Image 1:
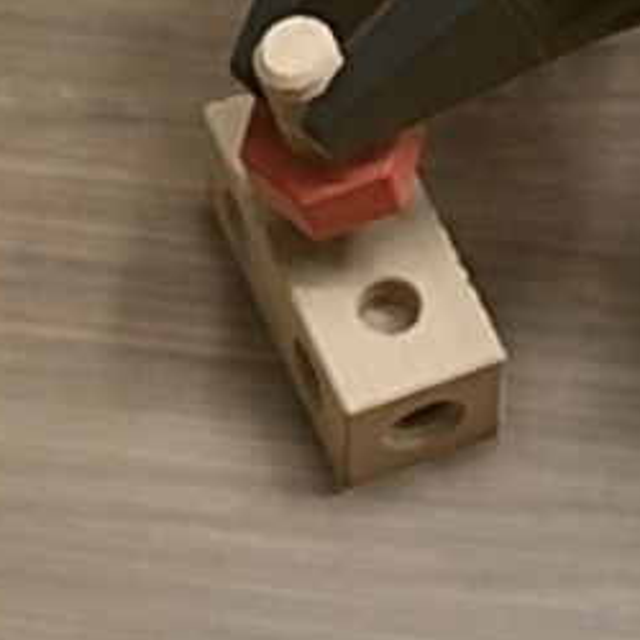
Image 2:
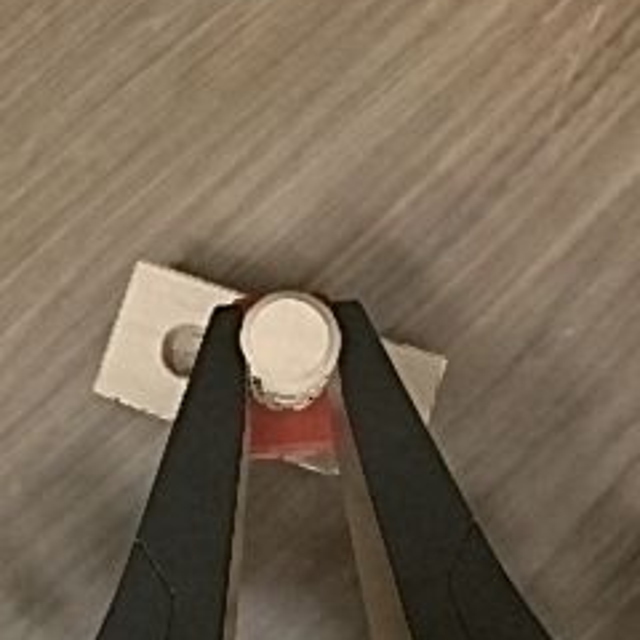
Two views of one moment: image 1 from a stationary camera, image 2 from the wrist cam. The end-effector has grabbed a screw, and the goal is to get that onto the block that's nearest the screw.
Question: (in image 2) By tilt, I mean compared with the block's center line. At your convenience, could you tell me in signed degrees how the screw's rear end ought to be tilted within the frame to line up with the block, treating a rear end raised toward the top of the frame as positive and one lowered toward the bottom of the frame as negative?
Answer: -10°
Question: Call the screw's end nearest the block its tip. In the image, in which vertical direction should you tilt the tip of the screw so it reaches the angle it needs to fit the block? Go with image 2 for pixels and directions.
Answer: Up
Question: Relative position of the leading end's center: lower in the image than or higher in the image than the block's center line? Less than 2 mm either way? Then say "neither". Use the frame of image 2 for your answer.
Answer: neither
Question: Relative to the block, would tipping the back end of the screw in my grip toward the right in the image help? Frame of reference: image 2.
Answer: No
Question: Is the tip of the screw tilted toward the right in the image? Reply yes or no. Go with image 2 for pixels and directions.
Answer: no
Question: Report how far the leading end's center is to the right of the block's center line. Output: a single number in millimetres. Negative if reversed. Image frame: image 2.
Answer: 4
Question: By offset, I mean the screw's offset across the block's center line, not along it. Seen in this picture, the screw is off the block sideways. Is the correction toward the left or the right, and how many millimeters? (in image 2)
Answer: Toward the left, 4 mm
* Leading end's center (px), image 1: (339, 163)
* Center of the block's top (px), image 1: (351, 227)
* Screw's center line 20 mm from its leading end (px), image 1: (312, 98)
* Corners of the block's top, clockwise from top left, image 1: (200, 104), (356, 50), (509, 356), (346, 415)
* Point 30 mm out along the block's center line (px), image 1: (353, 124)
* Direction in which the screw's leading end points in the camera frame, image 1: [0.25, 0.45, 0.86]
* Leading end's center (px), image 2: (283, 384)
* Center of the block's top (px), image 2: (266, 378)
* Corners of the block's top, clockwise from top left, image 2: (137, 256), (449, 356), (404, 498), (89, 391)
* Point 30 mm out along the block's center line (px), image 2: (244, 377)
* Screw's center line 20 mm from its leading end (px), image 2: (287, 359)
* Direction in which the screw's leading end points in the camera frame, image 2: [-0.07, 0.46, 0.88]
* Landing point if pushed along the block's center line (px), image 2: (289, 384)
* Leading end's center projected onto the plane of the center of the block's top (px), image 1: (339, 206)
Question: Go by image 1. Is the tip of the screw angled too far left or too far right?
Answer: Too far right
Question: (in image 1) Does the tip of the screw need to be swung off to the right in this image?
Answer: No.
